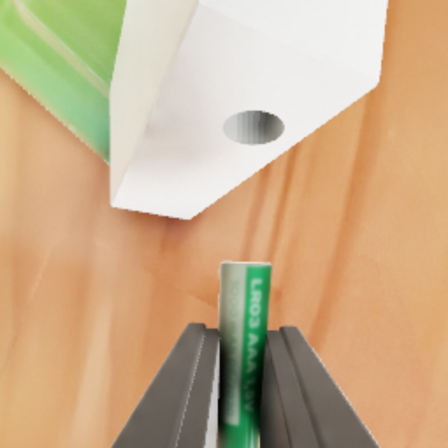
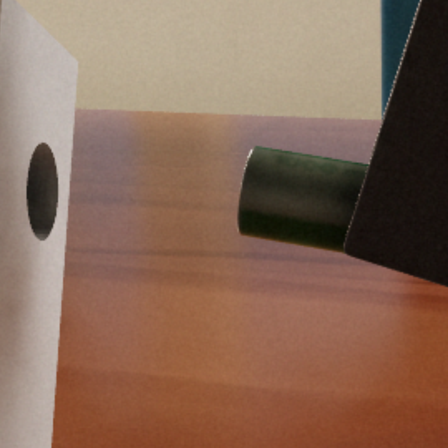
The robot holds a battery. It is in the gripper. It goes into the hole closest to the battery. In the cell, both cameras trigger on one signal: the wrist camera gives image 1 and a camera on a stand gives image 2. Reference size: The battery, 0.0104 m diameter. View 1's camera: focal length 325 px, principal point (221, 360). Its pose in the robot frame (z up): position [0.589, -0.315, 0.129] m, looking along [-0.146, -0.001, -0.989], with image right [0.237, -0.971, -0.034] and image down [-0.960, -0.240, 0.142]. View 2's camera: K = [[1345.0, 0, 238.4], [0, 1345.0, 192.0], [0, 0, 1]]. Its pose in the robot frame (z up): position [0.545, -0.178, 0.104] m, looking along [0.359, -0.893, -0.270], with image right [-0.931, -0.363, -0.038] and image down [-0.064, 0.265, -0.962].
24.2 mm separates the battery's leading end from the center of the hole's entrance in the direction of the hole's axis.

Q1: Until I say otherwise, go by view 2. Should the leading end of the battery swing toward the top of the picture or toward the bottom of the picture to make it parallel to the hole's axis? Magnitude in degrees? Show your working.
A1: Leading end at (245, 190)
10 mm back along its center line: (331, 204)
If it were straight, that would be at (332, 190)
The difference has a component of 13.7 px toward the bottom of the picture
At about 8.84 px/mm, that's 13.7 / 8.84 = 1.5 mm
Its tail end leans asin(1.5 / 10) = 9° that way, so its leading end points toward the top of the picture
So: 9° down

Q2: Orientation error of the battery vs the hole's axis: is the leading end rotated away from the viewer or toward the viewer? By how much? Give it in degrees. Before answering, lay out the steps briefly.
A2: If it were straight, the battery would be seen about 80° from end-on
It's seen about 83° from end-on
Its tail end leans 83 - 80 = 3° away from the viewer, so its leading end points toward the viewer
So: 3° toward
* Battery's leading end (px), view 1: (245, 262)
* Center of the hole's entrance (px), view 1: (253, 129)
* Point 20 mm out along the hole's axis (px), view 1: (247, 240)
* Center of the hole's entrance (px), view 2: (43, 191)
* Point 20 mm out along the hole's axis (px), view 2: (209, 193)
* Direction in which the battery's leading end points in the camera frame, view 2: [-0.98, -0.17, 0.12]
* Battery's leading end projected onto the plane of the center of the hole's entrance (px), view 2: (42, 187)
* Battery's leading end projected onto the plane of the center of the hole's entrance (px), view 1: (253, 127)
